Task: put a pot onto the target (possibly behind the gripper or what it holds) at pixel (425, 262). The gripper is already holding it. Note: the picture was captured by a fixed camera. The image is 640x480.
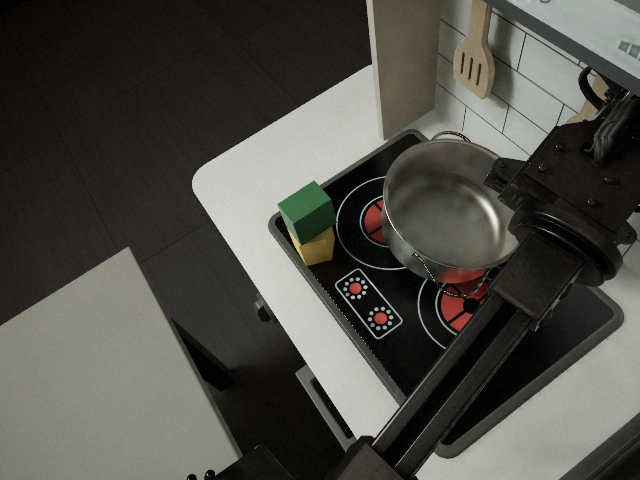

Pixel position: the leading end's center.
(439, 229)
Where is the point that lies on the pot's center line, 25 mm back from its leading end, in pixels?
(448, 216)
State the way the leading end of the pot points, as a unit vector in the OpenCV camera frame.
[-0.07, 0.44, 0.90]
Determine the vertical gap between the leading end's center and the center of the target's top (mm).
23
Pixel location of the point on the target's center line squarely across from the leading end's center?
(425, 250)
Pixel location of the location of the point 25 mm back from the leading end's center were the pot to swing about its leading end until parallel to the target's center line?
(441, 214)
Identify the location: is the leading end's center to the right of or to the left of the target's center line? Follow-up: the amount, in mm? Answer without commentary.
11 mm right
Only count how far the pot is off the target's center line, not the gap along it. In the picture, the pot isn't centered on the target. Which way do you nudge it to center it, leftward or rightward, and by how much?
Leftward, 11 mm
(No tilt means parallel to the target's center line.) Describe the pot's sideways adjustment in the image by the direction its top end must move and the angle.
Left, 14°
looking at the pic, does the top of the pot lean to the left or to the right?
right
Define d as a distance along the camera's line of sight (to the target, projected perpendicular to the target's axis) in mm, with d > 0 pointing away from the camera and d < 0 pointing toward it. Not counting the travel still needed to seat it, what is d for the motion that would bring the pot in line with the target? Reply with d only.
-21
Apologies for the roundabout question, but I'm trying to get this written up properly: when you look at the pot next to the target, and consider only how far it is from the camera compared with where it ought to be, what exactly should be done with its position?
Move it closer to the camera
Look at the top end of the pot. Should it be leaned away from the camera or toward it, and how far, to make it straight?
Away from the camera, 2 degrees
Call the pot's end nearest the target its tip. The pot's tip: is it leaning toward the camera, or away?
away
